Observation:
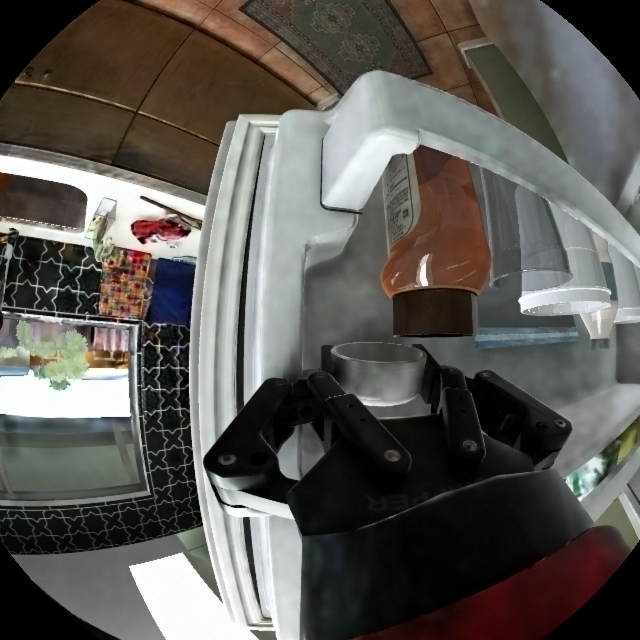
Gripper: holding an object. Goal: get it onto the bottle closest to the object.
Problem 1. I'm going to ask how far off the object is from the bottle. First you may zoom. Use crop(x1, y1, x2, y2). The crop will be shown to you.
crop(220, 210, 540, 530)
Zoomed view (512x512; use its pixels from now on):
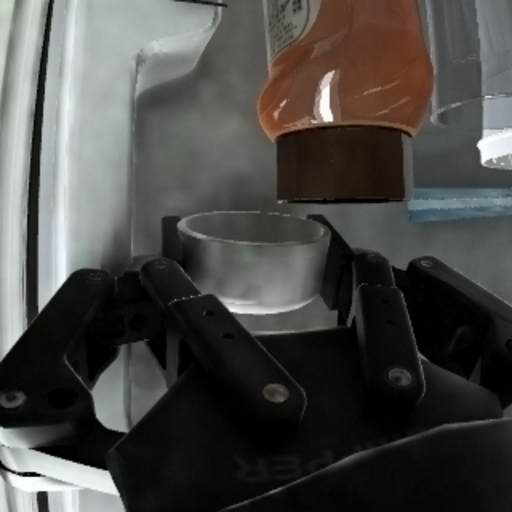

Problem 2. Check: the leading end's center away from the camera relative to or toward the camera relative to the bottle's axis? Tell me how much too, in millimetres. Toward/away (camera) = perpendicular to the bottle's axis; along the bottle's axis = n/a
Unclear from this view: probably between 10.0 mm toward and 11.0 mm away. A closer look or another angle would help.

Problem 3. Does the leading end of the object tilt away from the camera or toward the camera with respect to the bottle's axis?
toward

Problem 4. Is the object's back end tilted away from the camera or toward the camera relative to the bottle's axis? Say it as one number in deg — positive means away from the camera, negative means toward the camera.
11
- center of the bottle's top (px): [344, 202]
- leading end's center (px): [254, 225]
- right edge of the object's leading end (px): [331, 230]
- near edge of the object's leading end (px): [243, 244]
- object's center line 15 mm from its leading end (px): [251, 265]
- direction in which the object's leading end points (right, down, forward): [0.02, -0.99, -0.10]
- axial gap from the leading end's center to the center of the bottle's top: 7.9 mm
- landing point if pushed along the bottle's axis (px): [254, 202]
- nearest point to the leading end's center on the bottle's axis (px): [344, 225]
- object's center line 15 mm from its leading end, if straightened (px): [253, 267]
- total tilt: 11°
